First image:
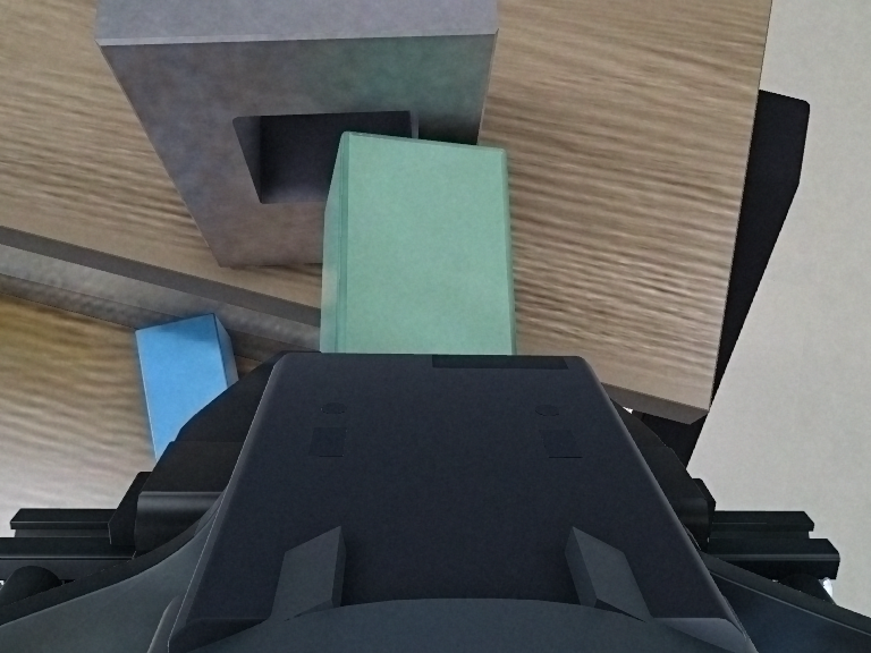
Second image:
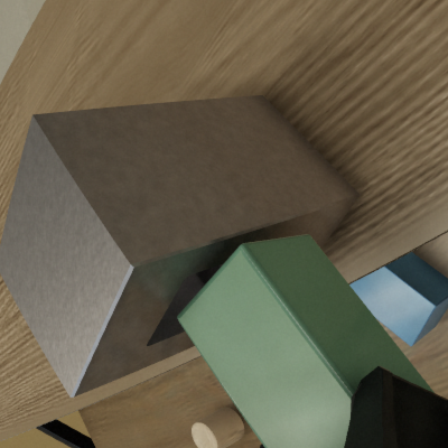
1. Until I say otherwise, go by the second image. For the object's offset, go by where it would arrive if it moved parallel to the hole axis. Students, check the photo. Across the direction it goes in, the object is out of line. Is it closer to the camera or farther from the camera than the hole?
Closer

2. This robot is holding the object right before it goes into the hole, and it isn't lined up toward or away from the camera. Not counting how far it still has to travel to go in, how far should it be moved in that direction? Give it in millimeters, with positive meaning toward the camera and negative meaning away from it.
-10 mm

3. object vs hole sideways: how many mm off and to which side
11 mm, right

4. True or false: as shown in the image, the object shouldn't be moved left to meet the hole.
False

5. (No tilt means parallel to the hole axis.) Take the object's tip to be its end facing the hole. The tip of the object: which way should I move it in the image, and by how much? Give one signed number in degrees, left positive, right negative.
3°

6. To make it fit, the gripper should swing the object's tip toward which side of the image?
Left
